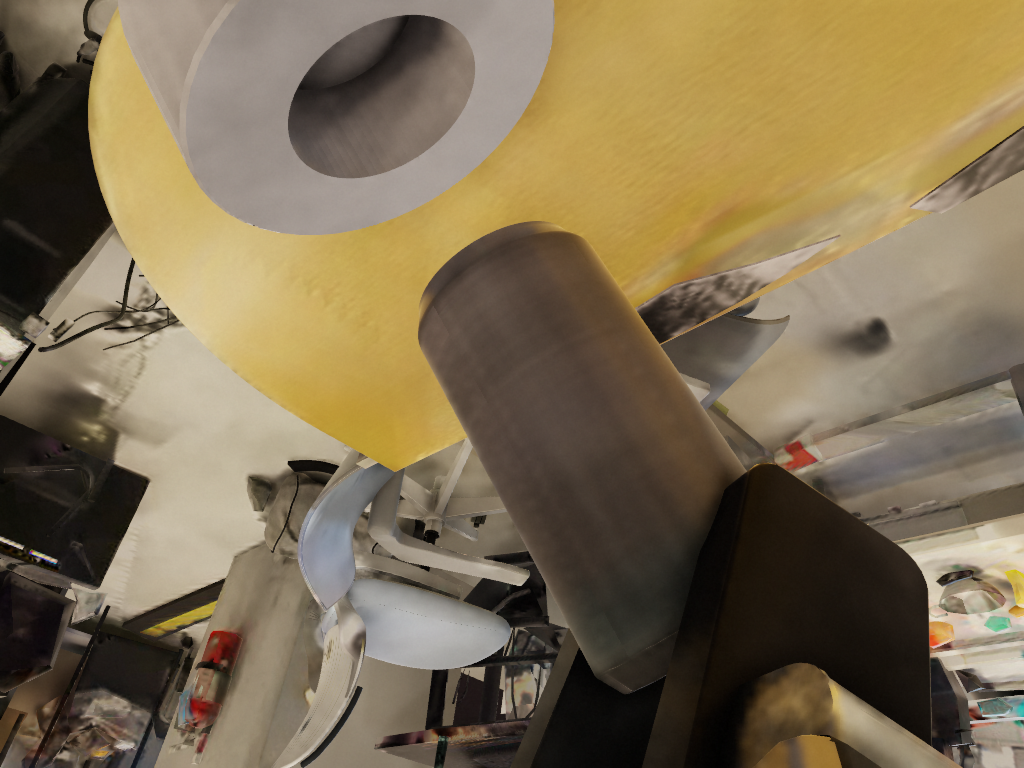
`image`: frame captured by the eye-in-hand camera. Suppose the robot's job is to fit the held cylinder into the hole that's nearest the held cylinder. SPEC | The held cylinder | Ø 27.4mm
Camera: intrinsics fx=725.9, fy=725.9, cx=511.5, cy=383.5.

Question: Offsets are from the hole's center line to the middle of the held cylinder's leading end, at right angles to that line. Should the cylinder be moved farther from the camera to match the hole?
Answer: Yes
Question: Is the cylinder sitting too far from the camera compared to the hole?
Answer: No
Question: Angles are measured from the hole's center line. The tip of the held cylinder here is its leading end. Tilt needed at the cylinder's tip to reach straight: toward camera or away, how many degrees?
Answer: Toward, 5°
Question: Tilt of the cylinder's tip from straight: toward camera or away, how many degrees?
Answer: Away, 5°
